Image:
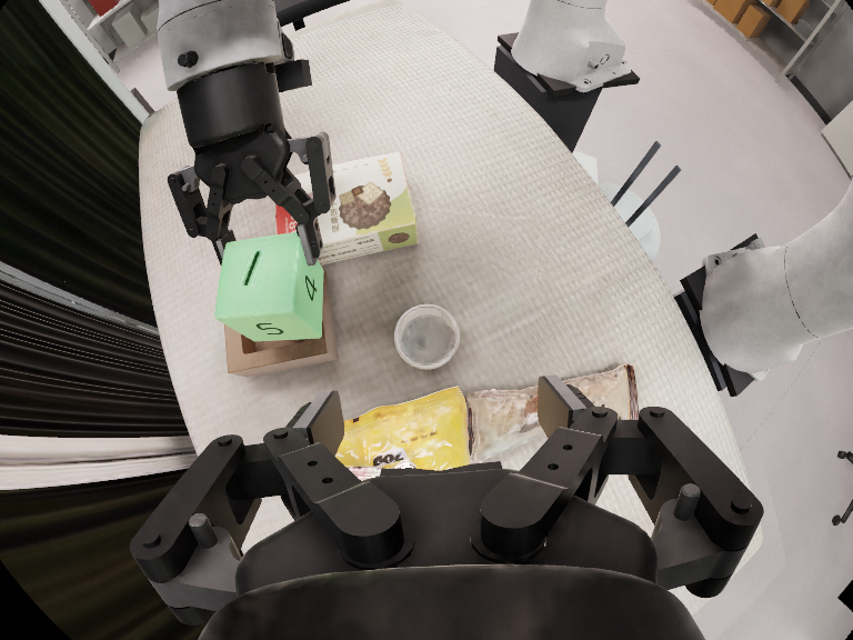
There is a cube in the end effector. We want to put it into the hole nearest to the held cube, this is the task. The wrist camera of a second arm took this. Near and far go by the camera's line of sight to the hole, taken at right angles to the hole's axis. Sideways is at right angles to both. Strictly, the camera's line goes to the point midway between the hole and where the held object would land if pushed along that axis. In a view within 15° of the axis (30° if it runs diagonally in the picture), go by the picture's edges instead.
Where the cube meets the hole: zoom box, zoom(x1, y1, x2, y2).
zoom(220, 200, 430, 410)
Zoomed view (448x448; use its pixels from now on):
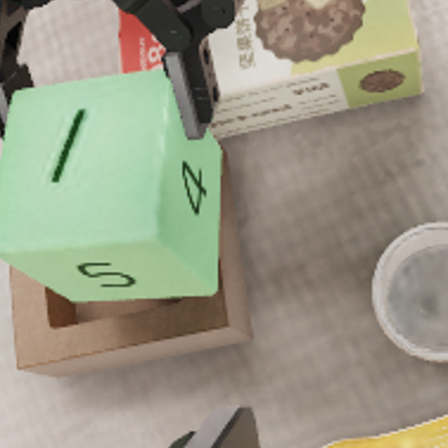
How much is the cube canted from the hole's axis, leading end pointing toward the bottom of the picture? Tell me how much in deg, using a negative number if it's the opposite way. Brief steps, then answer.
Leading end at (145, 224)
50 mm back along its center line: (96, 178)
If it were straight, that would be at (96, 188)
The difference has a component of 8.2 px toward the top of the picture
At about 2.6 px/mm, that's 8.2 / 2.6 = 3.2 mm
Its rear end leans asin(3.2 / 50) = 4° that way, so its leading end points toward the bottom of the picture
Answer: 4
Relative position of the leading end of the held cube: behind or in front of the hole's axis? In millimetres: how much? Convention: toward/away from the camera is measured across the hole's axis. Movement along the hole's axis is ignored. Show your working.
Leading end at (145, 224), hole at (105, 245)
Gap along the axis ≈ 22.9 mm
Pushed straight in, it lands at (164, 237)
Its miss has a component of 46.0 px toward the viewer
Scale that way ≈ 1.83 px/mm
Offset = 46.0 / 1.83 = 25.1 mm
Answer: 25.1 mm in front
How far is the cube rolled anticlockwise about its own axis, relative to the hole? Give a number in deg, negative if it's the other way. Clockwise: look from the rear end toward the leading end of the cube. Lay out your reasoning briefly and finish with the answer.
Across its leading end, its midline runs from (140, 299) to (152, 154)
Matched to the hole, that would run from (151, 298) to (142, 156)
So it's rolled about 9° clockwise
Answer: -9
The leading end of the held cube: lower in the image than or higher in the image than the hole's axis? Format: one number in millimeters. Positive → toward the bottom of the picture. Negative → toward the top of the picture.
-18.3
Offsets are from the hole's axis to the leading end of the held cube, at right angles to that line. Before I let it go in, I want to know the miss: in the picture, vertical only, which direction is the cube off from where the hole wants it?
Up
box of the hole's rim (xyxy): [37, 160, 183, 331]
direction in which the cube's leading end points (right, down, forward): [0.05, 0.32, 0.95]
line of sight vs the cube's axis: 32°
